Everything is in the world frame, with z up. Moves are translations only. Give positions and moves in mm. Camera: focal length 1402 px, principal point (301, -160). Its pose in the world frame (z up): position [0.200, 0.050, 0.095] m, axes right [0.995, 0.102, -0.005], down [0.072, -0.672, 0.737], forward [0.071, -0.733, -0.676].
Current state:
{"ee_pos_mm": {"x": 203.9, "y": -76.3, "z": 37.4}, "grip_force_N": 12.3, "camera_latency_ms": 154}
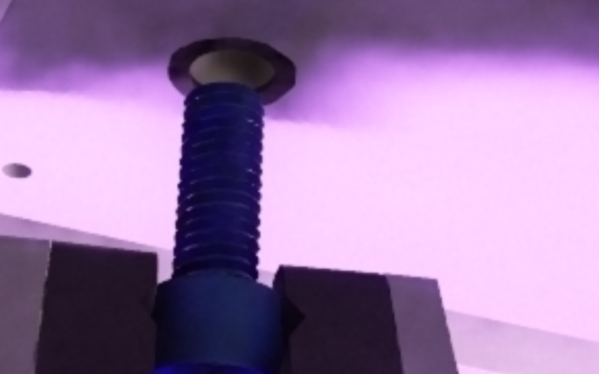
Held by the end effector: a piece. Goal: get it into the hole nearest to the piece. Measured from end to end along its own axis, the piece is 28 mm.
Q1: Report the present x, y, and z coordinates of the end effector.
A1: {"x": 203.9, "y": -76.3, "z": 37.4}

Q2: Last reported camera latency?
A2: 154 ms

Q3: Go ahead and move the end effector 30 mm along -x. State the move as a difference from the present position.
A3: {"x": -30.0, "y": 0.0, "z": 0.0}

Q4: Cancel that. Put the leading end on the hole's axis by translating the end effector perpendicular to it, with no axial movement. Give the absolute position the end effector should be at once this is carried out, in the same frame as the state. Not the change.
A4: {"x": 204.6, "y": -77.8, "z": 37.4}
